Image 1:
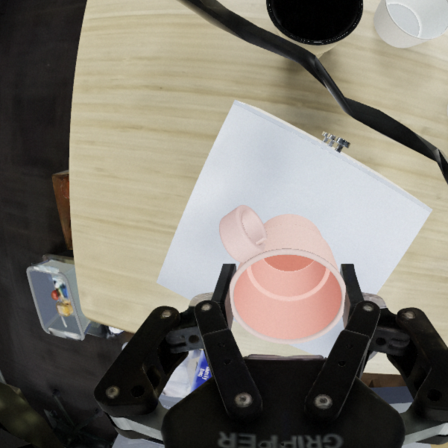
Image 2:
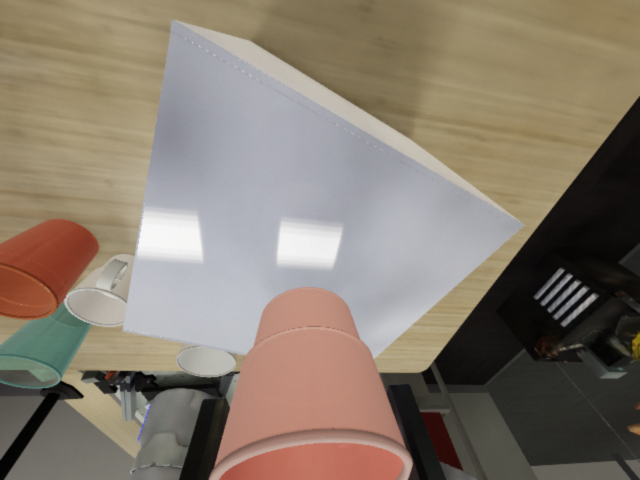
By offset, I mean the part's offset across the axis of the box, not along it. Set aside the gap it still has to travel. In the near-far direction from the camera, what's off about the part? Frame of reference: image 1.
It's too near the camera.

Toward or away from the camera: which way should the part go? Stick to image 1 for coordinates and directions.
Away from the camera

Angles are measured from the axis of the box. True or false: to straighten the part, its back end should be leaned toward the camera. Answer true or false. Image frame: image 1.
true

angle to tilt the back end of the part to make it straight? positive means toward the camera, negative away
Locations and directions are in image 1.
+5°
